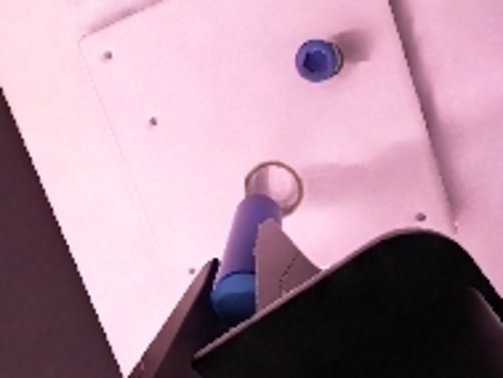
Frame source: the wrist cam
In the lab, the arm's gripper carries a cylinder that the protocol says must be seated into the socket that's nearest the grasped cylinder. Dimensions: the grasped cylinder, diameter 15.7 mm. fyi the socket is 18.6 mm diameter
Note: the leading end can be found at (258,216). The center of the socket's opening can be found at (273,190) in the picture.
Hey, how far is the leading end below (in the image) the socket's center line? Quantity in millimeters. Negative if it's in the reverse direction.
2.7
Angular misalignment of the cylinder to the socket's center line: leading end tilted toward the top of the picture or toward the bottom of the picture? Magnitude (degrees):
Up, 3 degrees
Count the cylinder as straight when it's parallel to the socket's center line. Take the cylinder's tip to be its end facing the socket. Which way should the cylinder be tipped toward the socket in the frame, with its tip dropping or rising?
dropping
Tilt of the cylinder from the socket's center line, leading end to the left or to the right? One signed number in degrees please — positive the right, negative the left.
-12
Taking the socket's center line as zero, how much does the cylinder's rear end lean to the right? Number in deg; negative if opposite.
12
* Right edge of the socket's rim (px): (298,192)
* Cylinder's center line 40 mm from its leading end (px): (248,281)
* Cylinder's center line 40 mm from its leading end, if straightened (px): (216,270)
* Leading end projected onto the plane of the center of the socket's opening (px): (273,197)
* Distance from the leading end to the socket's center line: 2.7 mm
